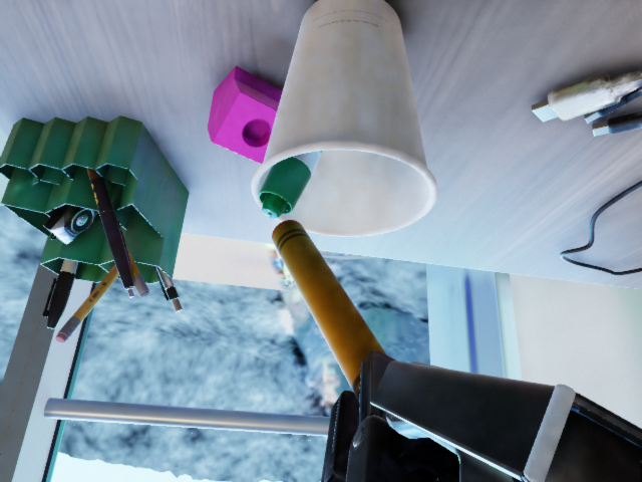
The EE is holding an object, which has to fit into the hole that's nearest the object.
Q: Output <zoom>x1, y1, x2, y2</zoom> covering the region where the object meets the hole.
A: <zoom>110, 40, 380, 310</zoom>
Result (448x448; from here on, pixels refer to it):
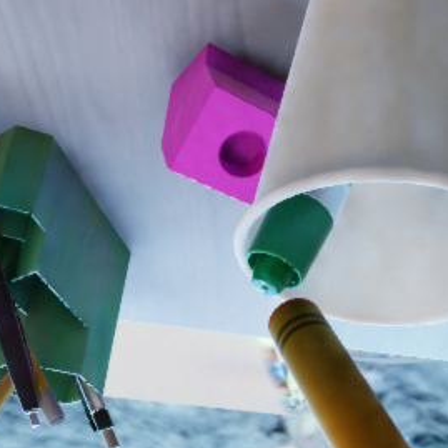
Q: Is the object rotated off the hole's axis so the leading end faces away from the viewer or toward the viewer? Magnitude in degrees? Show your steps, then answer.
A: If it were straight, the object would be seen about 40° from end-on
It's seen about 38° from end-on
Its rear end leans 40 - 38 = 2° toward the viewer, so its leading end points away from the viewer
Answer: 2° away
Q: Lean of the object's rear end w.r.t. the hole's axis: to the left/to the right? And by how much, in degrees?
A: 5° right
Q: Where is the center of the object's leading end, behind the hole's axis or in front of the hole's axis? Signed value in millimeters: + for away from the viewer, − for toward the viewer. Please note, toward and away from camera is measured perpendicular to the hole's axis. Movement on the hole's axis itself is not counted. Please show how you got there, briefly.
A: Leading end at (293,320), hole at (243,154)
Gap along the axis ≈ 101.8 mm
Pushed straight in, it lands at (227,162)
Its miss has a component of 0.3 px away from the viewer
Scale that way ≈ 2.41 px/mm
Offset = 0.3 / 2.41 = 0.1 mm
Answer: 0.1
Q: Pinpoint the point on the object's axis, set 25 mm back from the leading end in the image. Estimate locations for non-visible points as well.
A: (323,370)
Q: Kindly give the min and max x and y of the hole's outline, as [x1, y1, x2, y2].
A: [218, 130, 268, 177]
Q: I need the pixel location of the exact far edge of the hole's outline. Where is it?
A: (252,175)
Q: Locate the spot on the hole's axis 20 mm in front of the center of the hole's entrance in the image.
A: (255,178)
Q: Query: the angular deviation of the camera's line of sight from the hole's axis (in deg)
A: 28
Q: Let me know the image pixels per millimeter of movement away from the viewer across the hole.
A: 2.4
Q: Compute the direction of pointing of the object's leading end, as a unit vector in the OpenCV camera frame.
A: [-0.37, -0.54, 0.76]
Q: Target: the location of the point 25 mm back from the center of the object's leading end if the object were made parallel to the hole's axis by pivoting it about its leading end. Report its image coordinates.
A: (317,376)
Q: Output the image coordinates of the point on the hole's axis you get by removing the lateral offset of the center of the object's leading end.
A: (316,310)
